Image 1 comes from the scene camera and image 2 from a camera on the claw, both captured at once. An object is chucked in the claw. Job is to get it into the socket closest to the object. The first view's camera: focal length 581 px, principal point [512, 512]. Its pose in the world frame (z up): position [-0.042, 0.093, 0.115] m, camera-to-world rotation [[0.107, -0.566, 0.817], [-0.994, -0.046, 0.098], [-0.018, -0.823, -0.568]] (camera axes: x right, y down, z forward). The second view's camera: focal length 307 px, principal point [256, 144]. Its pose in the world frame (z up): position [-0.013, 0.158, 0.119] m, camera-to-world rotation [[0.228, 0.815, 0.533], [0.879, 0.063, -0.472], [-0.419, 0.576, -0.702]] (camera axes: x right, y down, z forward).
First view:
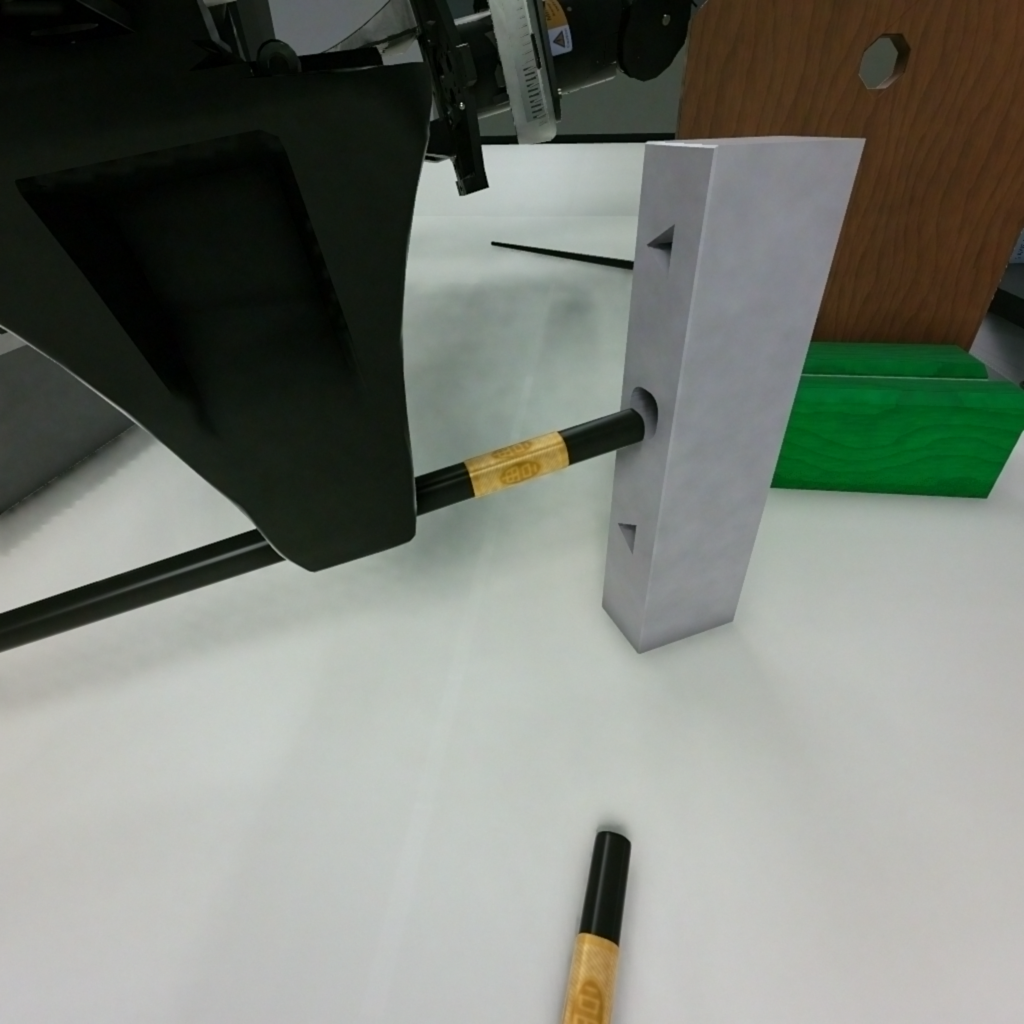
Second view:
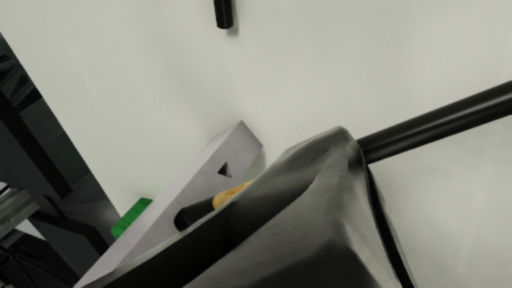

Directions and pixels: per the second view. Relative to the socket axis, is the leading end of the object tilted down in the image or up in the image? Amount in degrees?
down, 1.2°
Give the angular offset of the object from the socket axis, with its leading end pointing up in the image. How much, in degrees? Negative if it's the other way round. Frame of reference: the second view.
-1.2
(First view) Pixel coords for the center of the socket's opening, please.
[643, 413]
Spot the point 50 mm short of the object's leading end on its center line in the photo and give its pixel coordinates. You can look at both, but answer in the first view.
[404, 500]
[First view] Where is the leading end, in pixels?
[639, 423]
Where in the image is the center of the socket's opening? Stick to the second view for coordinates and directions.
[186, 221]
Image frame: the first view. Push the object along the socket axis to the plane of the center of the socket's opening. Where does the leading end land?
[646, 422]
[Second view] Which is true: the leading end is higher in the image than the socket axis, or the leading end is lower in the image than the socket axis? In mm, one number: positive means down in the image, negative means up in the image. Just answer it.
-2
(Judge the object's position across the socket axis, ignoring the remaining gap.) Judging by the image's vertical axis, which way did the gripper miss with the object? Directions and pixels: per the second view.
Up
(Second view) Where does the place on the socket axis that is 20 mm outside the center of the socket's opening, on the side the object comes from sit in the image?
[216, 212]
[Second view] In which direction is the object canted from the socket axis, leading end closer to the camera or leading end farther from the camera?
closer
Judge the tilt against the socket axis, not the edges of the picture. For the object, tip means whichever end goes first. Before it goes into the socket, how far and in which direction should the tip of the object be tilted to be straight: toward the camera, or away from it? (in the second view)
10.2° away from the camera
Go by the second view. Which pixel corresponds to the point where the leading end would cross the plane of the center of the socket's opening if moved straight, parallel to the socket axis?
[186, 216]
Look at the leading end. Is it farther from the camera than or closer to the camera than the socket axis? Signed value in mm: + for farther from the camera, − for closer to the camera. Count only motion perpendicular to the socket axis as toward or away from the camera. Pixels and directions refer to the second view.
1
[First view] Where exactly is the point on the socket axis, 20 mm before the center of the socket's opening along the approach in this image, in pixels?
[555, 431]
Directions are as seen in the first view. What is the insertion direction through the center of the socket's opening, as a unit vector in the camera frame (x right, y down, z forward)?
[0.93, -0.23, 0.30]
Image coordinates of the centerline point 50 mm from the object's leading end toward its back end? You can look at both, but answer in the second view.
[294, 176]
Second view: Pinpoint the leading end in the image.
[189, 215]
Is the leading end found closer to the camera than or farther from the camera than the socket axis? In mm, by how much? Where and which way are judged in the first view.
0 mm
